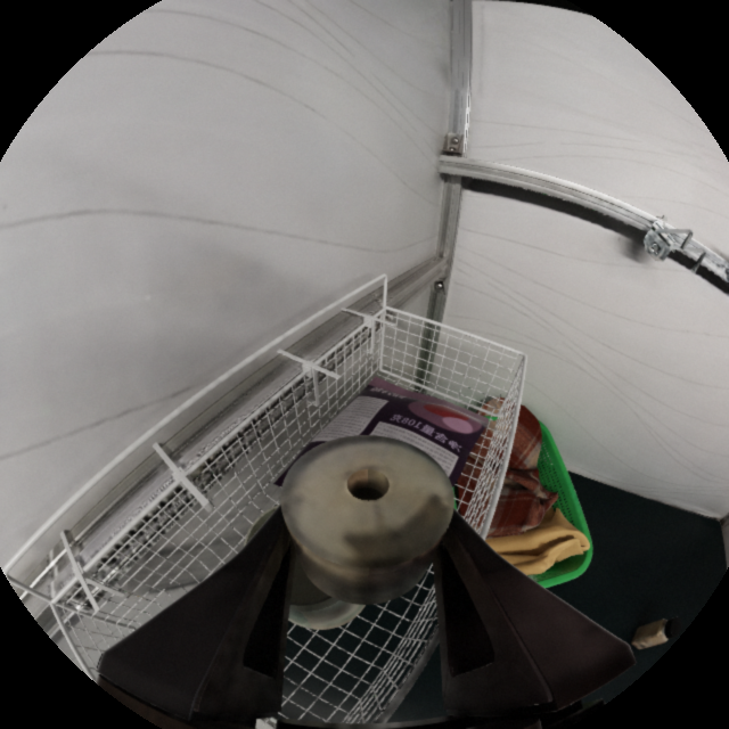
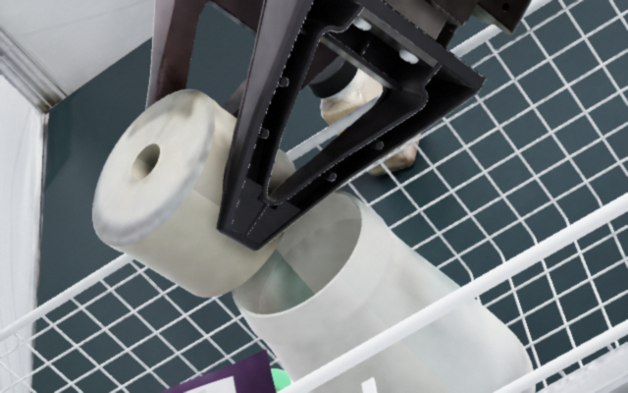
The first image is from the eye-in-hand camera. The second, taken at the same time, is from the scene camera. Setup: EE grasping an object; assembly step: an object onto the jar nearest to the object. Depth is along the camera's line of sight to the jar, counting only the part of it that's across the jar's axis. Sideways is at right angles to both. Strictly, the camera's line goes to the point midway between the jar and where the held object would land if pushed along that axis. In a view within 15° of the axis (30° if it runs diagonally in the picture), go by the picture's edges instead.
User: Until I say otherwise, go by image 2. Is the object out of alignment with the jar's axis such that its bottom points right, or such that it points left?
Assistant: right
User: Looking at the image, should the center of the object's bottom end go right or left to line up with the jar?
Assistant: right
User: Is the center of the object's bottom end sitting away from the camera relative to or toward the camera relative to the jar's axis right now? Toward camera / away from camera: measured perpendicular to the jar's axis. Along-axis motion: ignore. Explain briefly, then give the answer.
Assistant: Image 2: bottom at (236, 221), jar at (296, 251)
Image 1: bottom at (365, 544), jar at (298, 550)
Let g be the gap along the axis, d the offset away from image 2's camera, and s the offset to the right in image 2
s ≈ -6.8 mm
In image 2 it looks 18.8 mm out along the axis: 0.83 g + 0.56 d + 0.01 s = 18.8
In image 1 it looks -10.7 mm out along the axis: 0.32 g - 0.69 d - 0.66 s = -10.7
Solving: g = 6.0 mm, d = 24.8 mm
Answer: away
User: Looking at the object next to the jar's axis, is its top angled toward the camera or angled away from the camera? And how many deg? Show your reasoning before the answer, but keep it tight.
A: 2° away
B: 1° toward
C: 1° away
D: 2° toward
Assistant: Bottom at (236, 221)
30 mm back along its center line: (161, 172)
If it were straight, that would be at (174, 155)
The difference has a component of 1.9 px toward the camera
At about 1.66 px/mm, that's 1.9 / 1.66 = 1.1 mm
Its top leans asin(1.1 / 30) = 2° that way, so its bottom points away from the camera
Answer: D
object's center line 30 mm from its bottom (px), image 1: (367, 497)
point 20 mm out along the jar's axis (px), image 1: (288, 534)
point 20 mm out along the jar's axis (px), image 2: (255, 207)
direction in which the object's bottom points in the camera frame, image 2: [0.67, 0.47, 0.57]
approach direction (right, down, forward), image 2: [0.55, 0.63, 0.54]
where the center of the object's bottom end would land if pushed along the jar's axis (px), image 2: (247, 233)
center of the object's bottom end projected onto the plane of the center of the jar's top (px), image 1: (364, 548)
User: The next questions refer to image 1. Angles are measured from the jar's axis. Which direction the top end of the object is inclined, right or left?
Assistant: It is inclined to the right.
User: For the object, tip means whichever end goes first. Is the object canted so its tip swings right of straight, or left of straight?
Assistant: Left
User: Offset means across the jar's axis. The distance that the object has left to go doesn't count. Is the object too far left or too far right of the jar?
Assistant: right
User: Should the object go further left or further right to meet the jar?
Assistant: left
